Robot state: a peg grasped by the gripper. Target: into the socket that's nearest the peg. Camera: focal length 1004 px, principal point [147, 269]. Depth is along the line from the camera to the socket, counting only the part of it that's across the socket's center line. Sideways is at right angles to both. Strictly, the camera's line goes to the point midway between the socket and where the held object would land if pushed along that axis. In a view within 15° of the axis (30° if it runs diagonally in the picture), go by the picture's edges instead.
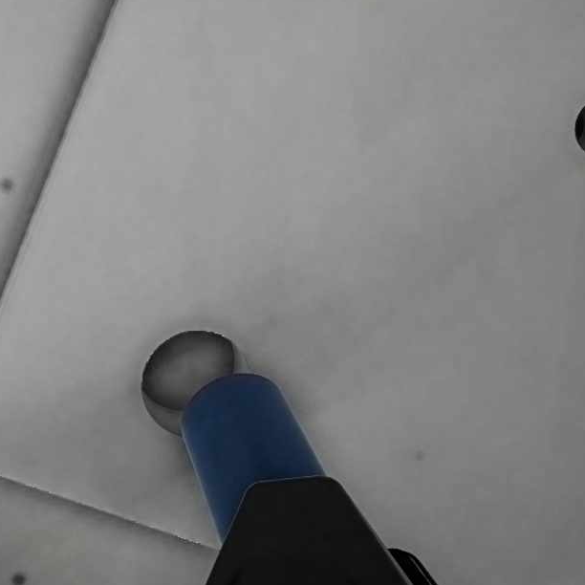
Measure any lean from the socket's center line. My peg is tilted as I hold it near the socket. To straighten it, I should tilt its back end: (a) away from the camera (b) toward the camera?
b

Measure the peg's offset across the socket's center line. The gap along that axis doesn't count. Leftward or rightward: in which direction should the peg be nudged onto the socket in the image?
Leftward

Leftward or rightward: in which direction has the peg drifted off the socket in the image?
Rightward

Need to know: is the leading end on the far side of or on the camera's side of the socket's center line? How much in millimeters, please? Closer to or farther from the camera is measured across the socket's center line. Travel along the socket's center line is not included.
far side, 4.7 mm

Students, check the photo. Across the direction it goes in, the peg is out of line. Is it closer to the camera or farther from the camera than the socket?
Farther

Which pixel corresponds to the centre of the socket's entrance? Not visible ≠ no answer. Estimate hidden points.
[196, 384]

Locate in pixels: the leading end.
[233, 416]

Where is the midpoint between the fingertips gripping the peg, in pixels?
[333, 516]

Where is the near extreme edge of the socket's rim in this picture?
[170, 338]

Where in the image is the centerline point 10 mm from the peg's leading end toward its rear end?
[252, 460]

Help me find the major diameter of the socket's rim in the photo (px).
110 px

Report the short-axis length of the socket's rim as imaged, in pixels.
105 px

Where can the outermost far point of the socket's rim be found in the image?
[222, 430]

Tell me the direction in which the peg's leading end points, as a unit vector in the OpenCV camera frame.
[-0.19, -0.48, 0.86]

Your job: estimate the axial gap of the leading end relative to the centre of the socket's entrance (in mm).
7.0 mm

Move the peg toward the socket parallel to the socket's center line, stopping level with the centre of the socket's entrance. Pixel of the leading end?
[224, 402]
